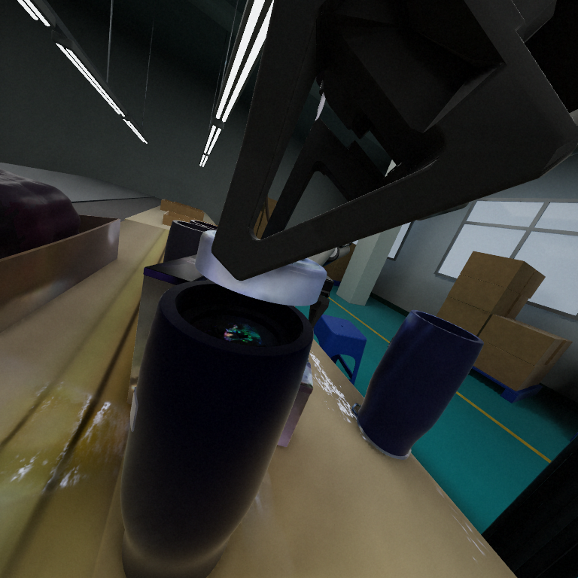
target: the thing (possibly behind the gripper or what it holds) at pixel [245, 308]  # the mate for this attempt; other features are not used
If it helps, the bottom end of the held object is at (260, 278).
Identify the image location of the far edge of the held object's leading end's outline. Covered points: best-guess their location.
(262, 267)

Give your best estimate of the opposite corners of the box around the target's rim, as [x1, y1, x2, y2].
[175, 284, 303, 346]

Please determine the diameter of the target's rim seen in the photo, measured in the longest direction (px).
129 px

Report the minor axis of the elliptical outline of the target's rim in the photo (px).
55 px

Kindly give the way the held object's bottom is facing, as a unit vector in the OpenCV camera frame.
[-0.32, 0.91, 0.25]

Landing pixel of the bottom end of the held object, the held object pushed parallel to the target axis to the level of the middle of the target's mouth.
(251, 308)

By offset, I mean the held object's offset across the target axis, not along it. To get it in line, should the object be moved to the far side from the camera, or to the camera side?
To the camera side, 1.9 mm.

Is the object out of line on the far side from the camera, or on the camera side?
On the far side from the camera, 1.9 mm.

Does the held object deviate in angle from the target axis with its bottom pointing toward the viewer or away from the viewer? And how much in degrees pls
toward, 1°

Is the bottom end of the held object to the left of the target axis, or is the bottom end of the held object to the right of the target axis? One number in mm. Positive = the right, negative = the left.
3.0
